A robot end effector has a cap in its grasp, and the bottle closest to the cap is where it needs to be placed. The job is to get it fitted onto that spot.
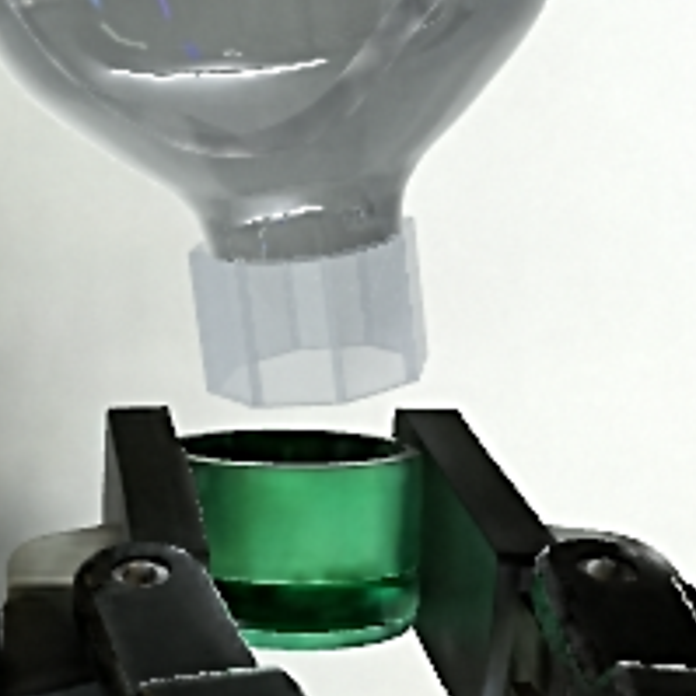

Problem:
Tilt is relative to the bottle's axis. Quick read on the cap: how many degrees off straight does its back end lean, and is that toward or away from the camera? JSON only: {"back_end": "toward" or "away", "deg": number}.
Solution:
{"back_end": "toward", "deg": 11}

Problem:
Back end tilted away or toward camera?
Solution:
toward

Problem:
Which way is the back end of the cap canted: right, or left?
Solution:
It's canted left.

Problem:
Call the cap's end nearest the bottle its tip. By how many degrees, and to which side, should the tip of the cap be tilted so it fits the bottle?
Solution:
7° to the left

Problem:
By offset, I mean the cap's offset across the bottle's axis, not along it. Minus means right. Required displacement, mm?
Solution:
-4.3 mm
